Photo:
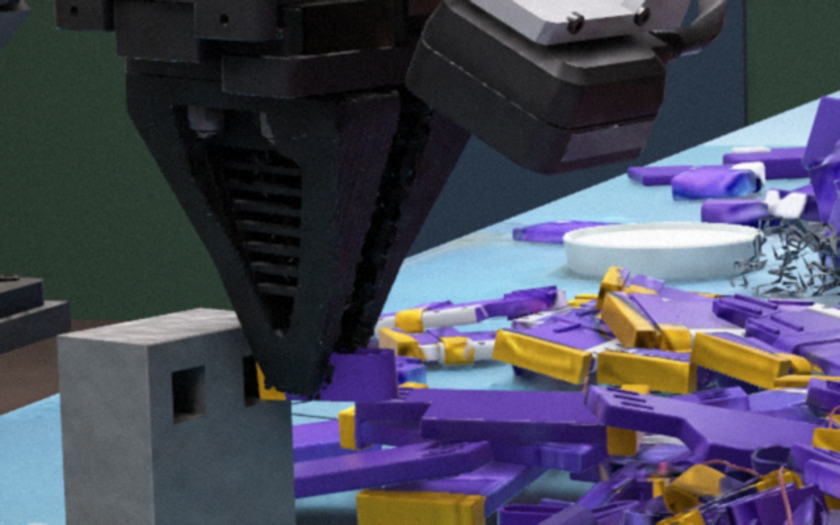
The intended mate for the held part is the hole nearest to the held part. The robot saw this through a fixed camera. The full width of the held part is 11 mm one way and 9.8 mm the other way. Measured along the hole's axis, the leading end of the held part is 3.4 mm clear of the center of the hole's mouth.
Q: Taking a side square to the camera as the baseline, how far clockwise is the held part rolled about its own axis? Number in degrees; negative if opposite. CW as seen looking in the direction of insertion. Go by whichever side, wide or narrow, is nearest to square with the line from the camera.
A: -10
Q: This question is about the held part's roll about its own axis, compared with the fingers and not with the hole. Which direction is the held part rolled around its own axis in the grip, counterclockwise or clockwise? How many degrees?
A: 0°
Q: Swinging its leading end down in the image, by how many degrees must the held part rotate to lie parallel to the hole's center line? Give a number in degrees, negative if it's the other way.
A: -4
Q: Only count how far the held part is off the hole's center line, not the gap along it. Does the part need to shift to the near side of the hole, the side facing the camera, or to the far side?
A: far
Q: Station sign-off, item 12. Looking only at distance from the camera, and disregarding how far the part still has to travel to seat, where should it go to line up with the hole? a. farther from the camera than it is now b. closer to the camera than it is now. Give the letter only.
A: a
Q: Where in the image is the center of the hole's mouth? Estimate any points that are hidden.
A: (259, 378)
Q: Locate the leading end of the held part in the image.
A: (262, 373)
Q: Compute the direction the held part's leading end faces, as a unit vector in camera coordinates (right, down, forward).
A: [-0.77, 0.01, 0.64]
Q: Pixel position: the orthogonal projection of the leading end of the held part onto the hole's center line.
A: (269, 380)
